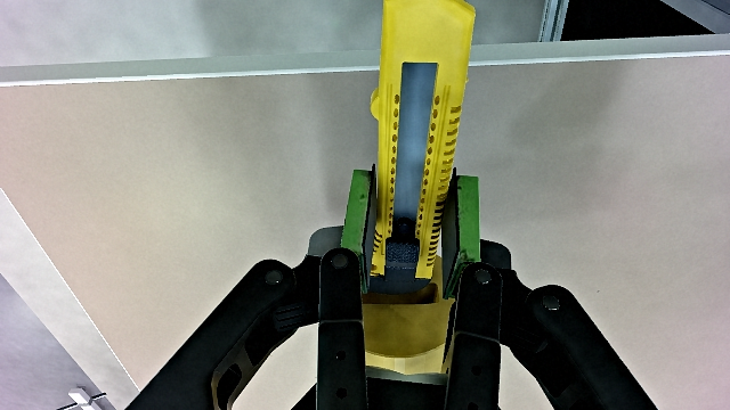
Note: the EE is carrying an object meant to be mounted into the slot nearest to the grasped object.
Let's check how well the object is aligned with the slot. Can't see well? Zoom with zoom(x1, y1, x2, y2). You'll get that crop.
zoom(180, 0, 580, 400)
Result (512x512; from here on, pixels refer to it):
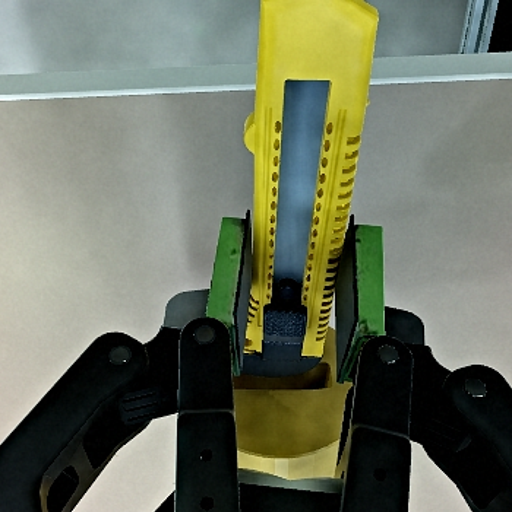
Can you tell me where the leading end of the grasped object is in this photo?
[267, 367]
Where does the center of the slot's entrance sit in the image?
[276, 375]
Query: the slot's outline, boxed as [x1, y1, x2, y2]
[222, 361, 333, 390]
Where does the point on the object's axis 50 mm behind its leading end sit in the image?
[269, 294]
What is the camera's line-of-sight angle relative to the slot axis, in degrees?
40°
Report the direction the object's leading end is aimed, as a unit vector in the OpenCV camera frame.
[0.03, 0.60, 0.80]
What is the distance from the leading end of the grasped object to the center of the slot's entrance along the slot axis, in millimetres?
6.6 mm
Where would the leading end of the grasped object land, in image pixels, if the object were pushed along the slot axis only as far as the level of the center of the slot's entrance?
[267, 378]
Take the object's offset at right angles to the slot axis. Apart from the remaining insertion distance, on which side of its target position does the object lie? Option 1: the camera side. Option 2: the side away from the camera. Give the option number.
1
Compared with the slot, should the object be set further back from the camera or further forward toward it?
Further back
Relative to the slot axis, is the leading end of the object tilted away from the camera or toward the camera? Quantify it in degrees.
Away, 14°
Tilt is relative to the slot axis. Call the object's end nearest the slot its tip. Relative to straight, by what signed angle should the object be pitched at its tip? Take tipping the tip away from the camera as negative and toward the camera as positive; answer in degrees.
+14°
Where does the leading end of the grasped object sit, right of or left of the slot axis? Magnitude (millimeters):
Left, 3.8 mm
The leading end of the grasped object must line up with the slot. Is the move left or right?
Right
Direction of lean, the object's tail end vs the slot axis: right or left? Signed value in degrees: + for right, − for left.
0
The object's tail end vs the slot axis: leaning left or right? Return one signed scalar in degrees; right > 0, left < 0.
0
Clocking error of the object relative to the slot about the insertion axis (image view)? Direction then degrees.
CW 4 deg
